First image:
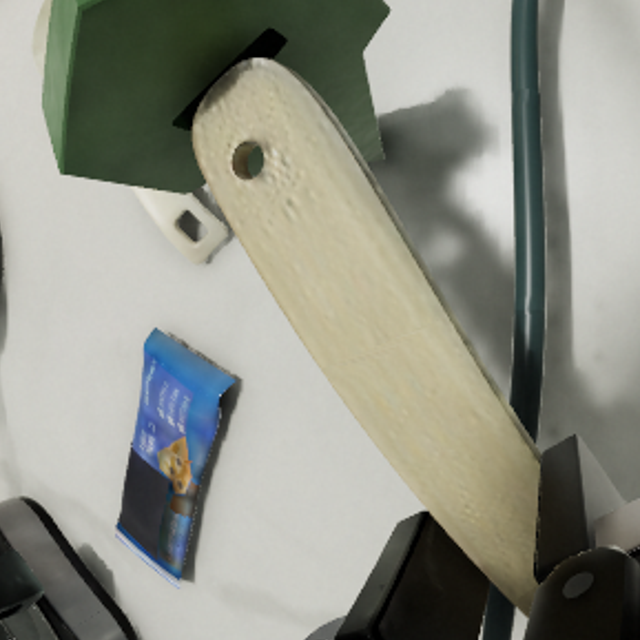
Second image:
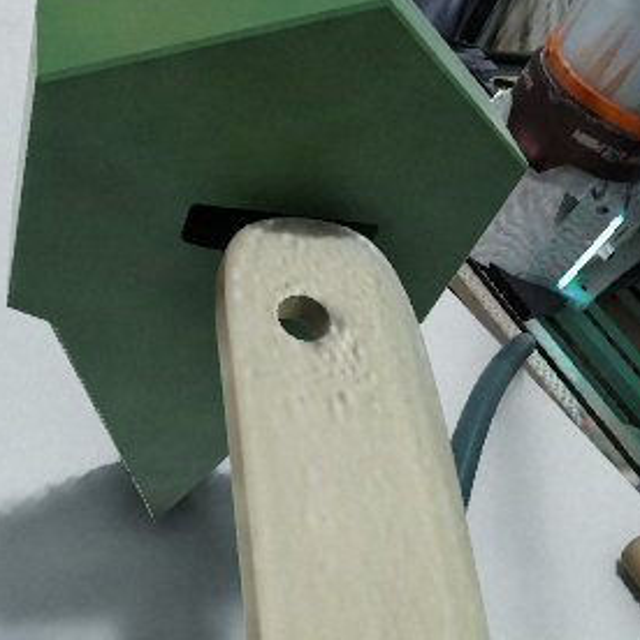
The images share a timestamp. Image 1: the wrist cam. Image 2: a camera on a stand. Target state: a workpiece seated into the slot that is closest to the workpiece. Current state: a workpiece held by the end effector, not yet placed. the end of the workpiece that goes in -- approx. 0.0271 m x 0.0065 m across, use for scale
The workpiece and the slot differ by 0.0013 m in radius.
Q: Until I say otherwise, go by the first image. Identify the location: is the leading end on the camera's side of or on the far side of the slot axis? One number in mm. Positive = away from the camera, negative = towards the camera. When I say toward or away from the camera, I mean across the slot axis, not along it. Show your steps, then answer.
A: The first image: leading end at [227, 79], slot at [229, 82]
The second image: leading end at [303, 228], slot at [283, 235]
Let g be the gap along the axis, d the offset away from the first image's camera, and s the offset to the right in the first image
s ≈ 0.0 mm
In the first image it looks -0.9 mm out along the axis: 0.8 g + 0.6 d = -0.9
In the second image it looks 3.1 mm across the axis (right is positive): -0.76 d + 0.65 s = 3.1
Solving: g = 1.9 mm, d = -4.1 mm
So: -4.1

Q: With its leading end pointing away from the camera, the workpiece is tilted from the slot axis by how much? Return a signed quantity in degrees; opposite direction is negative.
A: -6
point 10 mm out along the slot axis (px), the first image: [249, 117]
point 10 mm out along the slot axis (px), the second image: [296, 285]
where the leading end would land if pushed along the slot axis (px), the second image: [300, 219]
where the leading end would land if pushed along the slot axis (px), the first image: [223, 72]
